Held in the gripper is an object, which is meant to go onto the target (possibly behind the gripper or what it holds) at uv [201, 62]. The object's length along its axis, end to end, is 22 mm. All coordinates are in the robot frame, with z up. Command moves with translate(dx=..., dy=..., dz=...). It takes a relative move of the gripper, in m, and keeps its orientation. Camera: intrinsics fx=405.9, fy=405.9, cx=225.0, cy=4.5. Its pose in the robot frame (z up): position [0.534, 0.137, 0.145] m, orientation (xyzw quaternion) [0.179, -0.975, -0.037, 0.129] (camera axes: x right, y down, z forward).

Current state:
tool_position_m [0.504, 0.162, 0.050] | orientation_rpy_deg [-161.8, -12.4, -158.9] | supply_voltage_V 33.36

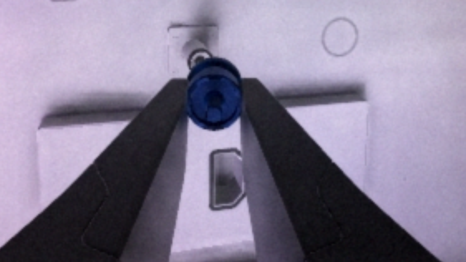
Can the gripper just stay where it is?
translate(dx=0.000, dy=0.000, dz=0.000)

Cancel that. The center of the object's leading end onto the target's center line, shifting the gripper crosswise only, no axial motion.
translate(dx=0.000, dy=-0.001, dz=0.000)
